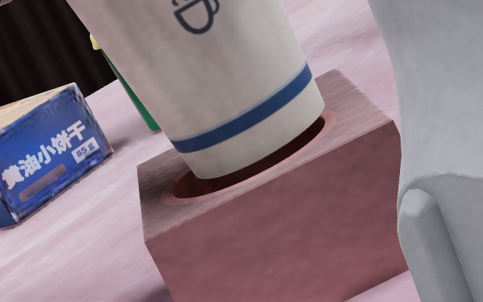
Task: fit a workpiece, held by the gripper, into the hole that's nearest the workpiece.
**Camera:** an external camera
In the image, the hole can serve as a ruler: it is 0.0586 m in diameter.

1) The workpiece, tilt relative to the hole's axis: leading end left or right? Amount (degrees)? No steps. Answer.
Right, 4°
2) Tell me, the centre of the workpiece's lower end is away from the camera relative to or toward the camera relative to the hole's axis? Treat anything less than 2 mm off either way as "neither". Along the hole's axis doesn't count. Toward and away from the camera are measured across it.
Away
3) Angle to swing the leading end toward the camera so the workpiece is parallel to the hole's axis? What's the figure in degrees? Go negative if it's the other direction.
1
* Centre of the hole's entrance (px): [248, 156]
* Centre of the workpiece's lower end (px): [259, 139]
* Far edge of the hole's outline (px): [240, 139]
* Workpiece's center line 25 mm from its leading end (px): [224, 78]
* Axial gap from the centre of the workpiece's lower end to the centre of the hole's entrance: 2.4 mm
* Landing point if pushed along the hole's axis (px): [262, 145]
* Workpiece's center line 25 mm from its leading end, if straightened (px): [228, 75]
